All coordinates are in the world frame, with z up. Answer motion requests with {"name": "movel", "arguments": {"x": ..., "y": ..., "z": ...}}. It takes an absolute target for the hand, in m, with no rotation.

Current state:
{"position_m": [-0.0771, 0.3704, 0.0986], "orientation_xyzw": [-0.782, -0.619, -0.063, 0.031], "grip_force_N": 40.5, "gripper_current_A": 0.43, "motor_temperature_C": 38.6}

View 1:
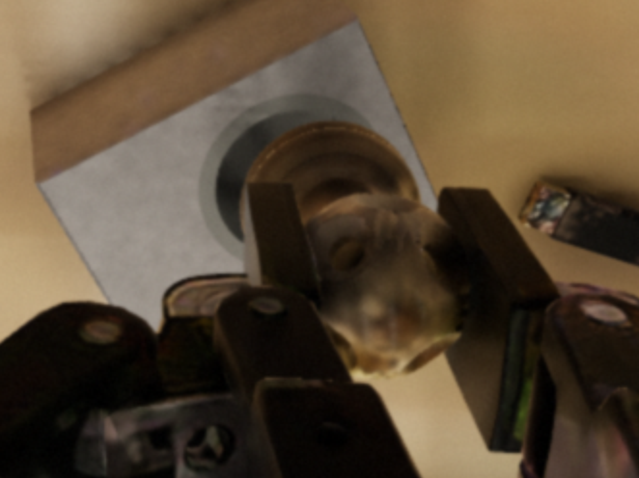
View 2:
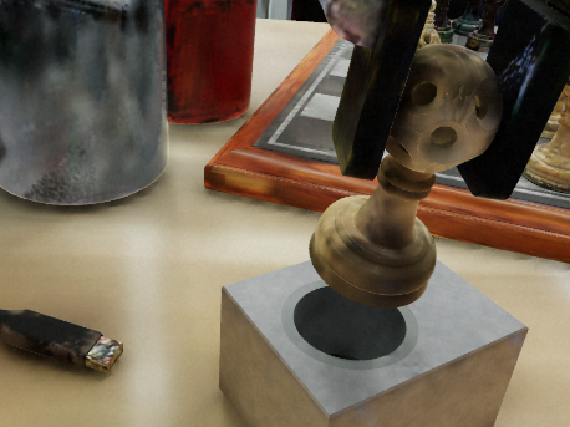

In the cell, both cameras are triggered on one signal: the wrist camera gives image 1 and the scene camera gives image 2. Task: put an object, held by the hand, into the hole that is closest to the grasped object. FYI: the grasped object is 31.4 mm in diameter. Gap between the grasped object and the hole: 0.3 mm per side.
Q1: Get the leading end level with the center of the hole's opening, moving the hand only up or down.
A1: {"name": "movel", "arguments": {"x": -0.0771, "y": 0.3704, "z": 0.0731}}
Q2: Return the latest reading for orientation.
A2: [-0.782, -0.619, -0.063, 0.031]
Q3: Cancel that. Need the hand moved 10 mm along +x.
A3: {"name": "movel", "arguments": {"x": -0.0671, "y": 0.3704, "z": 0.0986}}
